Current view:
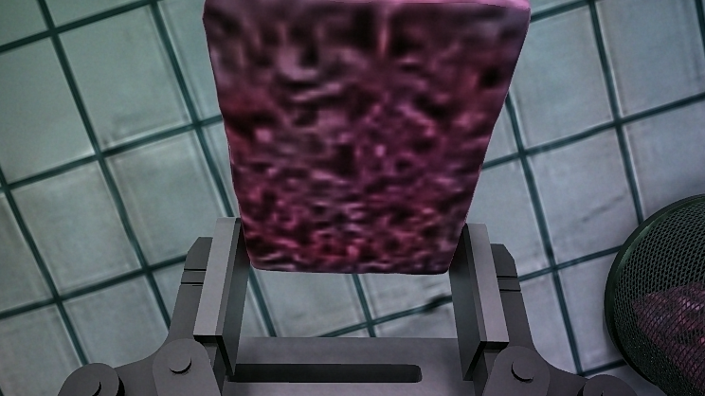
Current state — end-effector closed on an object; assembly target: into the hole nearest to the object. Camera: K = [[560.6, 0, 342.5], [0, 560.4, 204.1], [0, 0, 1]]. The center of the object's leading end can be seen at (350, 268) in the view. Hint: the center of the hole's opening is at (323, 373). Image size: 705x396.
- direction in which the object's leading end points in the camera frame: [-0.02, 0.64, 0.77]
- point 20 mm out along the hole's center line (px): (323, 332)
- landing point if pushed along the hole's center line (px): (347, 330)
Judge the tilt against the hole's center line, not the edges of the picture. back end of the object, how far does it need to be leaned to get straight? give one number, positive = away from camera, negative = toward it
+11°
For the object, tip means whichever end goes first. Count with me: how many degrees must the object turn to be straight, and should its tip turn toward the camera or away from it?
11 degrees, toward the camera.
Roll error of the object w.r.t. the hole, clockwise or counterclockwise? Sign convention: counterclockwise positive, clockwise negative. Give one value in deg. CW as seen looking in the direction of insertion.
-1
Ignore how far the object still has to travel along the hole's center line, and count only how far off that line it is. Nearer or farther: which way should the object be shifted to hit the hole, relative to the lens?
Nearer
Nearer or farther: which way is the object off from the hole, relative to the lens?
Farther
